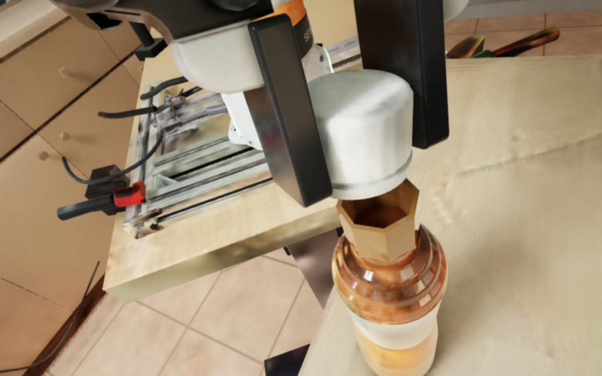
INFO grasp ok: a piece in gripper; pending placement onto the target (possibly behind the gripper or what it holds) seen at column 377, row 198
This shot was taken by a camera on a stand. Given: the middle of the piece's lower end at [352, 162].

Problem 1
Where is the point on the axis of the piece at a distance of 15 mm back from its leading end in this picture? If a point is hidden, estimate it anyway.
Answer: [349, 111]

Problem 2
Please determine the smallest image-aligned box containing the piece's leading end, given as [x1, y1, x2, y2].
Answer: [298, 132, 411, 200]

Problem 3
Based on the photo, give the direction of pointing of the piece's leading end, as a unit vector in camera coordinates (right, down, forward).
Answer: [0.15, 0.75, 0.64]

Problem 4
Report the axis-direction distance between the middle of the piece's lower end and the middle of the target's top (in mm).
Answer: 15.4 mm

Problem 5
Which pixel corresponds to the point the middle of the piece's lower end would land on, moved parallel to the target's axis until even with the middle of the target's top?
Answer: [360, 198]

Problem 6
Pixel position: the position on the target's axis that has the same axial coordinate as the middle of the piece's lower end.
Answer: [371, 162]

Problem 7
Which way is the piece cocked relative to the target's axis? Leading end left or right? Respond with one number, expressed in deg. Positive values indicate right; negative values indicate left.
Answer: -7

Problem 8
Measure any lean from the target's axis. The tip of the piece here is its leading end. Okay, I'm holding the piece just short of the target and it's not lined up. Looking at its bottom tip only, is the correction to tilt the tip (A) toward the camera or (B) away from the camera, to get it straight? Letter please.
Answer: B

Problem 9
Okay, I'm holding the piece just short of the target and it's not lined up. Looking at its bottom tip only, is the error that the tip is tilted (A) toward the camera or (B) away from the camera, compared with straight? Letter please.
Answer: A

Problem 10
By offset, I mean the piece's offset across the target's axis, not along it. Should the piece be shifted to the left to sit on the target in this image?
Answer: No

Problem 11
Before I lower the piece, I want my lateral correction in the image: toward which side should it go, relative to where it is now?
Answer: The right.

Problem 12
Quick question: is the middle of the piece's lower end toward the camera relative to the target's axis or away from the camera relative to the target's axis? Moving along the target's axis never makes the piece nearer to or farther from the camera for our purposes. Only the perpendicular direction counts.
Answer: away

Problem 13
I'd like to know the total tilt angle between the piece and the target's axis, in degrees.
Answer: 10 degrees
